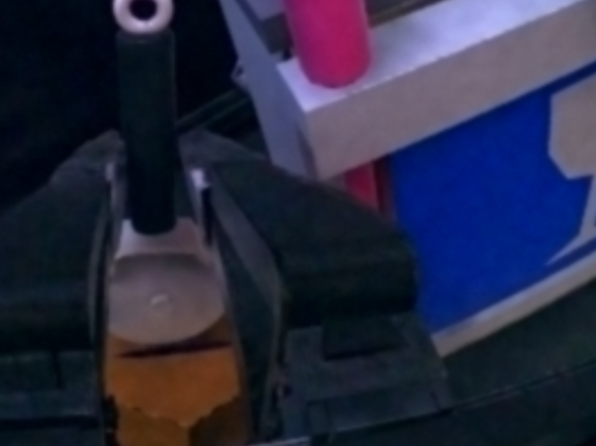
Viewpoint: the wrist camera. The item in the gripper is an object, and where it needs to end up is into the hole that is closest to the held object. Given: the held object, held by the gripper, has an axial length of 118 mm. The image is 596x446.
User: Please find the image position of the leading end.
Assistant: (163, 342)

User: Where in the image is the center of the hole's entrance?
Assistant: (176, 350)

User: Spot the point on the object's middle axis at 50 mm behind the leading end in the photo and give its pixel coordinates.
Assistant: (158, 227)

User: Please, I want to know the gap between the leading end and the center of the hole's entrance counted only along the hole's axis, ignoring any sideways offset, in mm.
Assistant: 6 mm

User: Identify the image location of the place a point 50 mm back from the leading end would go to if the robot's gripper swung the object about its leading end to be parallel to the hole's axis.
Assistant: (156, 224)

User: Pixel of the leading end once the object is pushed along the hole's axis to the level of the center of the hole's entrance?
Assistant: (163, 354)

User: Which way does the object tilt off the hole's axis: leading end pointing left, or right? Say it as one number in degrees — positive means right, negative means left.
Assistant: -1

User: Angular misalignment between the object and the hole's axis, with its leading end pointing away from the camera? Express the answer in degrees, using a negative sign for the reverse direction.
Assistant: 1

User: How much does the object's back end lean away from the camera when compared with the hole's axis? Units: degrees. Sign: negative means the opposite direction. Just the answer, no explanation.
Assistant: -1

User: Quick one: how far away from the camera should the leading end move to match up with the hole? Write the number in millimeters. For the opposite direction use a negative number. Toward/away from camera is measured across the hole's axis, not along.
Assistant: 1
